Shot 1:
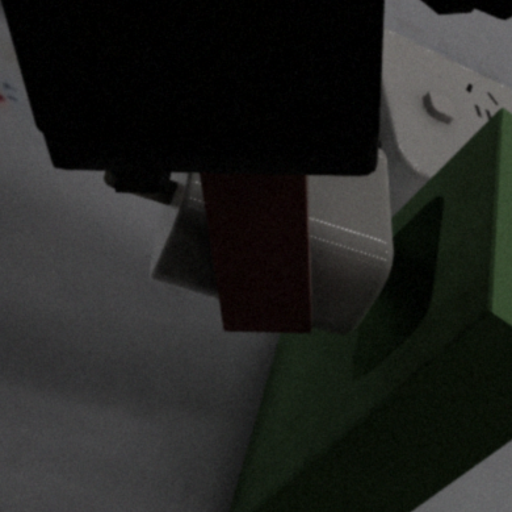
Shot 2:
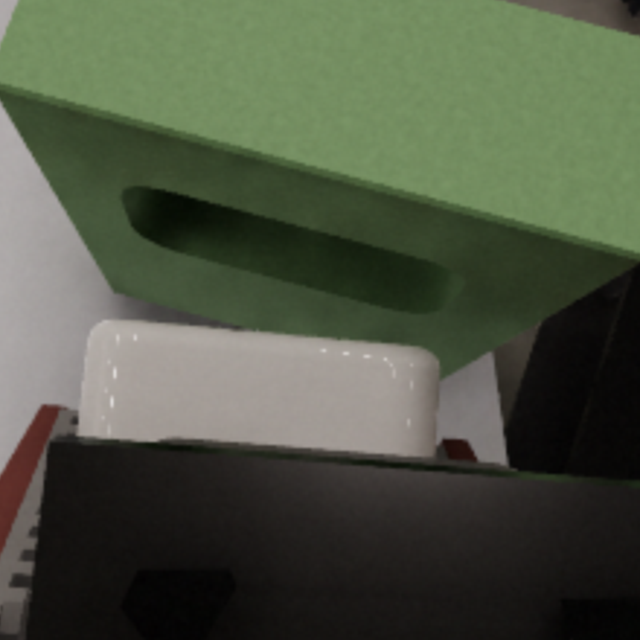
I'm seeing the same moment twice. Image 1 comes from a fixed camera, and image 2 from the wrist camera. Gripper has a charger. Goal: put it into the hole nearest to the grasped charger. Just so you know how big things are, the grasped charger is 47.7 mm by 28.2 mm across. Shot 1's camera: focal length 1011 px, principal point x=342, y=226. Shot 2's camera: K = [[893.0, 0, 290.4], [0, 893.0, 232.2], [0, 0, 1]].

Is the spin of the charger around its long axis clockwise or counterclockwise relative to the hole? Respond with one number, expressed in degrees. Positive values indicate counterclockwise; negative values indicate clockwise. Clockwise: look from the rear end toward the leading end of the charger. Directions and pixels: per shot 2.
2

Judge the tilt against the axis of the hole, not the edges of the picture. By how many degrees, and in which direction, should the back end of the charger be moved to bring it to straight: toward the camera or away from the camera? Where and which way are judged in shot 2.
11°, toward the camera

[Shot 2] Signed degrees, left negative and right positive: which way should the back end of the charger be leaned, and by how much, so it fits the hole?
-10°

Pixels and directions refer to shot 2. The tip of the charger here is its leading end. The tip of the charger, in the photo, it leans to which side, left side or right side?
left

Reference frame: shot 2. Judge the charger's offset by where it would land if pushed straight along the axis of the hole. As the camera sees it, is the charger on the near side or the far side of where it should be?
the near side

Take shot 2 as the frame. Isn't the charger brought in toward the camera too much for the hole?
Yes
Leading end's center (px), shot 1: x=369, y=241
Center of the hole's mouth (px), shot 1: x=398, y=284
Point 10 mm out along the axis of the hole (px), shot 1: x=365, y=263
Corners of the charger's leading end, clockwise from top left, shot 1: x=389, y=141, x=399, y=270, x=348, y=349, x=345, y=217
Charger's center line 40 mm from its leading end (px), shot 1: x=211, y=190
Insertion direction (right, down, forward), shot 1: [0.81, 0.53, 0.25]
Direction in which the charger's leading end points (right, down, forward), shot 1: [0.92, 0.30, 0.27]
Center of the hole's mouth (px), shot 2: x=288, y=255
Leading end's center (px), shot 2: x=267, y=332
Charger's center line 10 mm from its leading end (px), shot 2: x=261, y=404
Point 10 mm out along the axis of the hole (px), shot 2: x=271, y=318
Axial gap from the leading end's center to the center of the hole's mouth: 13 mm
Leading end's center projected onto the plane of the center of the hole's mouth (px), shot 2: x=291, y=244
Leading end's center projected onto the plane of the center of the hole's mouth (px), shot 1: x=413, y=270
